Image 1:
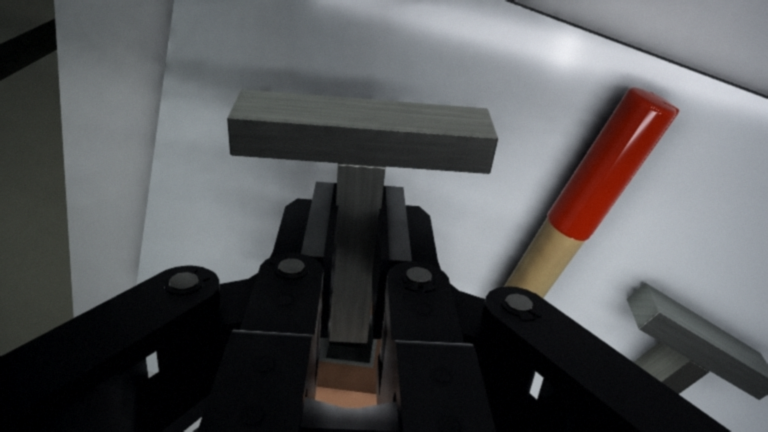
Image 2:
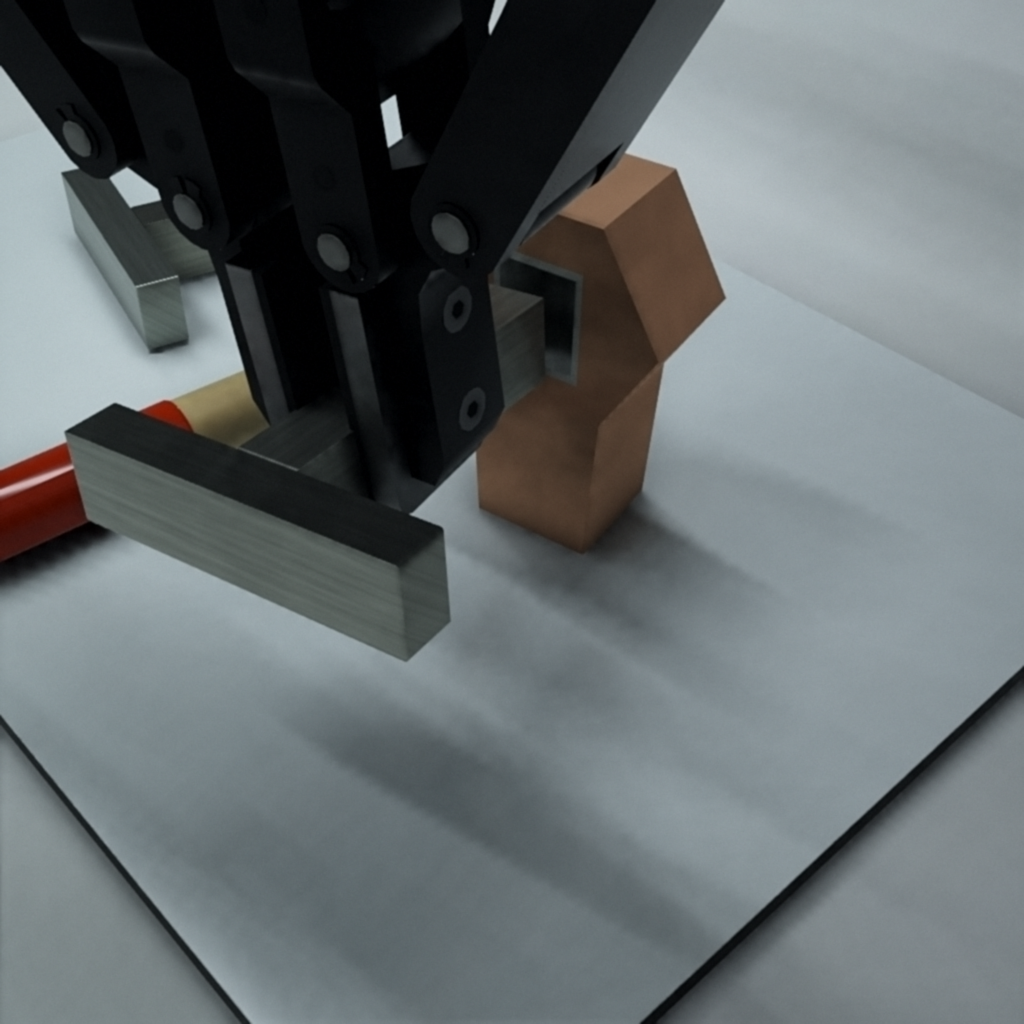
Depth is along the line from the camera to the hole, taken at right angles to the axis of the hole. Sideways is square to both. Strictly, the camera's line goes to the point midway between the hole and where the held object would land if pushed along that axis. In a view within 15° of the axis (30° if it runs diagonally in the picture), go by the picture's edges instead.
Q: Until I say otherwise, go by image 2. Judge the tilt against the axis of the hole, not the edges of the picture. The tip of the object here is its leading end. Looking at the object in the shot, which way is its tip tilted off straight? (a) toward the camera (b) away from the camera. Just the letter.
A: b
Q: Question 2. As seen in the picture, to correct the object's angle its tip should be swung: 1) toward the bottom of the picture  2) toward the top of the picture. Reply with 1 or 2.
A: 2
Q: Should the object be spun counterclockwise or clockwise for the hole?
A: Clockwise
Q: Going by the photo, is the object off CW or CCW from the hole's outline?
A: It's off 6° CCW.
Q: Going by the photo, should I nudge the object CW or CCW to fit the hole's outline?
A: Nudge it 6° CW.
